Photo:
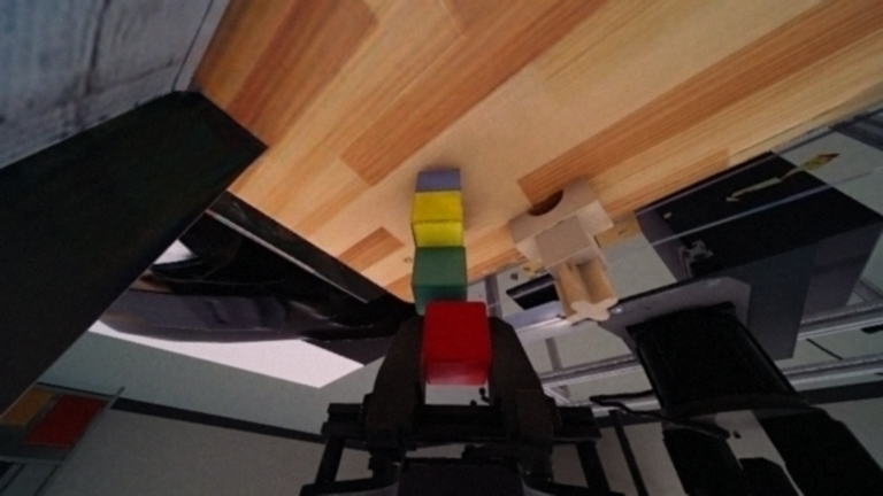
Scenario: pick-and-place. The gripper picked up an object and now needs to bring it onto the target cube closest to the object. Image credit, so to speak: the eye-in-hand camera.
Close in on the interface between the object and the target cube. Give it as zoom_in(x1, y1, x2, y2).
zoom_in(380, 270, 520, 410)
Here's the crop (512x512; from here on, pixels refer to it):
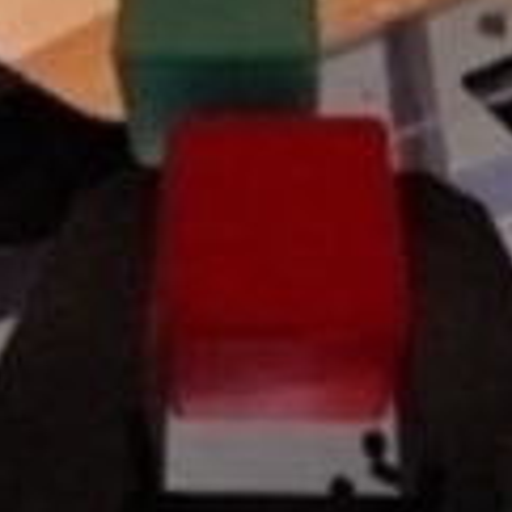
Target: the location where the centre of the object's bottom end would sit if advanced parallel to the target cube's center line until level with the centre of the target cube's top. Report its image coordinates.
(275, 118)
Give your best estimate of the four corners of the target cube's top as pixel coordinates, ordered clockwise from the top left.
(110, 61), (320, 57), (317, 166), (135, 169)
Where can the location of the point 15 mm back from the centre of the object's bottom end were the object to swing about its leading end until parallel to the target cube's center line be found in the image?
(278, 273)
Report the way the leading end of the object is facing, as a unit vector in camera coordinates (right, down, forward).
[0.02, -0.71, 0.70]
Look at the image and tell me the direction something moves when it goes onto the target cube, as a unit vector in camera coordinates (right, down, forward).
[0.02, -0.72, 0.69]
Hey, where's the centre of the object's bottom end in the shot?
(276, 171)
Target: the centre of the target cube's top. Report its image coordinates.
(220, 117)
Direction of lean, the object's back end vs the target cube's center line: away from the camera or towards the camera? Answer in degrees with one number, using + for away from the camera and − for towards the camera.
-1.0
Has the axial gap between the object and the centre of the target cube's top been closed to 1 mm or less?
No
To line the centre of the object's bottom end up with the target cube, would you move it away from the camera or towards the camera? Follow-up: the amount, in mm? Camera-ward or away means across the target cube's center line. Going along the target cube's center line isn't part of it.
0 mm
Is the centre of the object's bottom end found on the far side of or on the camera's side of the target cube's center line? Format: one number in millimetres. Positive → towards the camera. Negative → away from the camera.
0
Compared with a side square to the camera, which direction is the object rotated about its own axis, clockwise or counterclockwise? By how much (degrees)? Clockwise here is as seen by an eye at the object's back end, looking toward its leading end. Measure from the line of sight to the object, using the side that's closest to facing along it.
0.4° clockwise
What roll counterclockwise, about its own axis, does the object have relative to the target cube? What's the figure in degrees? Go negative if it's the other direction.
-0.7
